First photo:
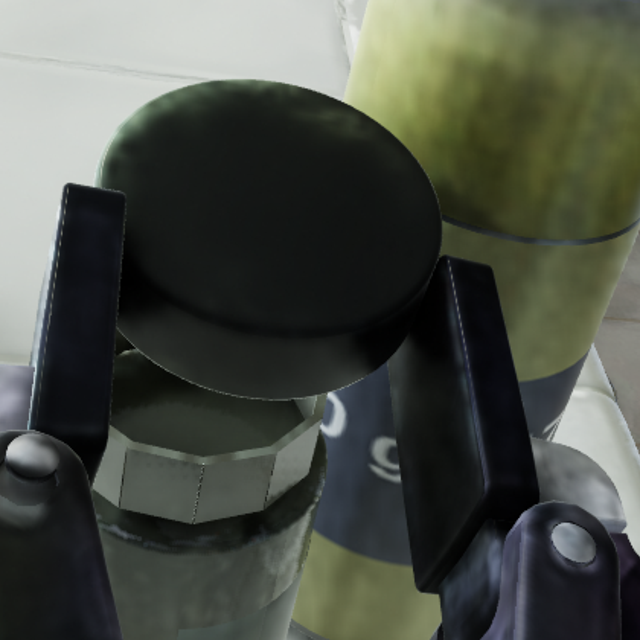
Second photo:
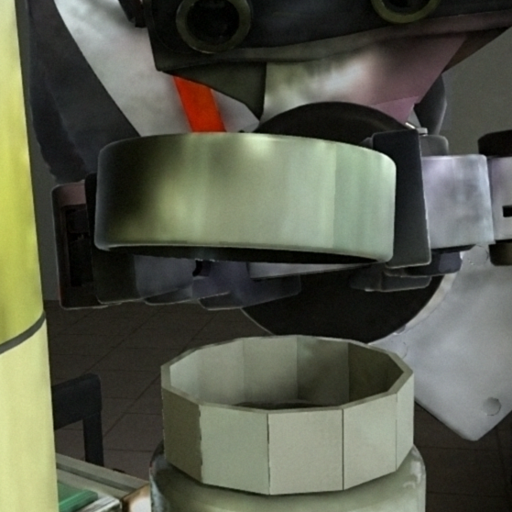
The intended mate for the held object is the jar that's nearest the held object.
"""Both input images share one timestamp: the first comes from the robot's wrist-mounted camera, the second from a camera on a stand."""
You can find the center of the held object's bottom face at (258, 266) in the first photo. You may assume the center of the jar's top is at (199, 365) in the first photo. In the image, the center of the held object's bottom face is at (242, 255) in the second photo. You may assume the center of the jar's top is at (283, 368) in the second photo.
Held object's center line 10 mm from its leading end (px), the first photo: (269, 217)
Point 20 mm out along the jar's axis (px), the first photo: (218, 251)
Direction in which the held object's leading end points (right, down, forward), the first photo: [-0.23, 0.63, 0.74]
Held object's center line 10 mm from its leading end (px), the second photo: (245, 188)
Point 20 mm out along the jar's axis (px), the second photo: (281, 239)
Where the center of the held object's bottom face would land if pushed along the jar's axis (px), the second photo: (245, 369)
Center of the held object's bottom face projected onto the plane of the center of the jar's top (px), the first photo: (239, 364)

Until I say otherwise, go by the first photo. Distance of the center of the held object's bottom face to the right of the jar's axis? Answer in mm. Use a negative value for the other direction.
5.5

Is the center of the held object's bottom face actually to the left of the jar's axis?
No

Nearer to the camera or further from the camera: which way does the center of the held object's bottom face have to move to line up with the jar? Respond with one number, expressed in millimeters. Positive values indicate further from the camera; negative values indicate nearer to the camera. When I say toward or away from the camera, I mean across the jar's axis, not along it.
-1.6

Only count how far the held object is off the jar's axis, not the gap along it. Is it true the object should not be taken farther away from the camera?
Yes

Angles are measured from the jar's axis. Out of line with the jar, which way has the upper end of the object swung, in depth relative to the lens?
Toward the lens

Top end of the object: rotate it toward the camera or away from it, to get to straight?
Away

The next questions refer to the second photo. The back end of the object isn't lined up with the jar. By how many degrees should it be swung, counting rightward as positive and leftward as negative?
-4°
